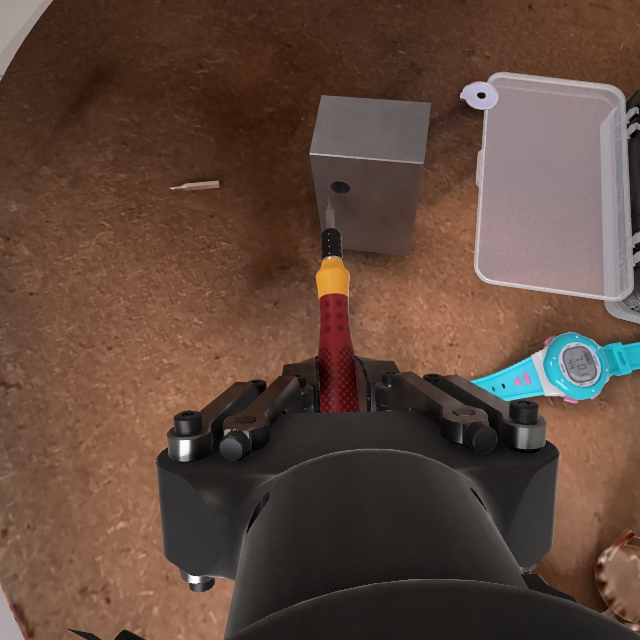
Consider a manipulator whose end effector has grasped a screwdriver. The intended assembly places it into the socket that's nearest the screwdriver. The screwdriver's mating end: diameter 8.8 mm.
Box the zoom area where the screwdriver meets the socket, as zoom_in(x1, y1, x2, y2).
zoom_in(290, 170, 390, 270)
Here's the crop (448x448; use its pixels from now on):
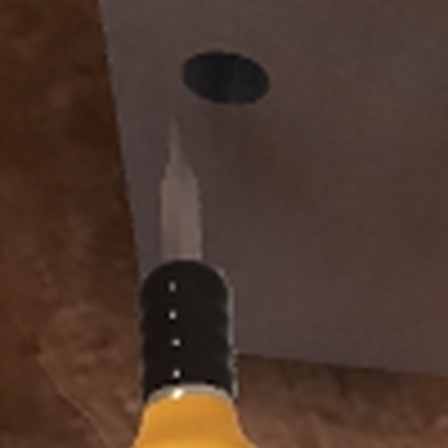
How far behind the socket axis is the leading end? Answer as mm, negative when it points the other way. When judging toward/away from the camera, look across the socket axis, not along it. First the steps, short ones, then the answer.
Leading end at [176, 115], socket at [225, 78]
Gap along the axis ≈ 5.6 mm
Pushed straight in, it lands at [184, 72]
Its miss has a component of 2.0 px away from the viewer
Scale that way ≈ 5.26 px/mm
Offset = 2.0 / 5.26 = 0.4 mm
Answer: 0.4
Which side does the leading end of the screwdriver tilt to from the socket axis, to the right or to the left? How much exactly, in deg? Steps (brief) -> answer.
Leading end at [176, 115]
30 mm back along its center line: [186, 360]
If it were straight, that would be at [131, 357]
The difference has a component of 55.5 px to the right
At about 9.53 px/mm, that's 55.5 / 9.53 = 5.8 mm
Its tail end leans asin(5.8 / 30) = 11° that way, so its leading end points to the left
Answer: 11° left
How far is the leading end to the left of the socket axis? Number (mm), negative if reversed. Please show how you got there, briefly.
Leading end at [176, 115], socket at [225, 78]
Gap along the axis ≈ 5.6 mm
Pushed straight in, it lands at [184, 72]
Its miss has a component of 41.7 px to the left
Scale that way ≈ 9.09 px/mm
Offset = 41.7 / 9.09 = 4.6 mm
Answer: 4.6
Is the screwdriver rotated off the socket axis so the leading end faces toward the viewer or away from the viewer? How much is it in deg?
1° away
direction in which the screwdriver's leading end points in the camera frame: [-0.03, -0.94, 0.35]
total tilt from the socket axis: 11°
